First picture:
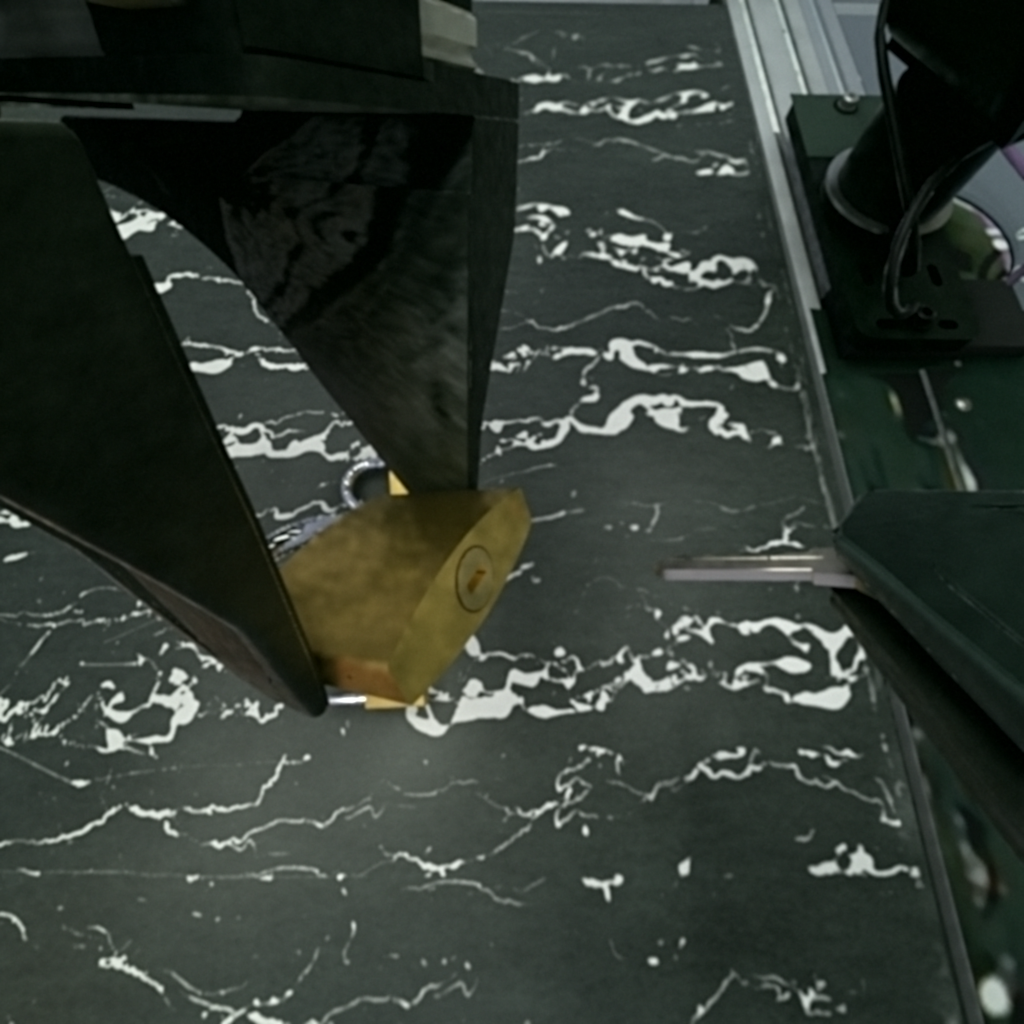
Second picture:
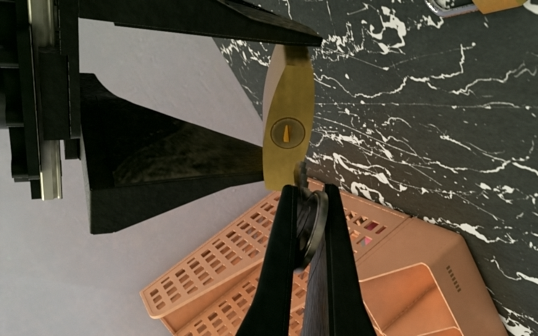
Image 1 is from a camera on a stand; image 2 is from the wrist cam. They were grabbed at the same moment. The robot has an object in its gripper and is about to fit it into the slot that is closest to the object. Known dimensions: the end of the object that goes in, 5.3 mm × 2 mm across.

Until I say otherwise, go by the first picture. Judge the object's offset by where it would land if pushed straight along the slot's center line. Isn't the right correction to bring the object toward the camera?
Yes
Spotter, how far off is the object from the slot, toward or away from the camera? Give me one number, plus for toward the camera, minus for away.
-4 mm
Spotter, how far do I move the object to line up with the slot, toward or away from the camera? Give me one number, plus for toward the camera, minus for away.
+4 mm
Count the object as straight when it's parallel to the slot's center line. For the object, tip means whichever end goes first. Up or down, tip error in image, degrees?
Down 3°
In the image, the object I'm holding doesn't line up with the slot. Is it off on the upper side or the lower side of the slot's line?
upper
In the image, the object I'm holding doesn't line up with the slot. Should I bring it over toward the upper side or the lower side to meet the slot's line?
lower
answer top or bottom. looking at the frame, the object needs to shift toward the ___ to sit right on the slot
bottom
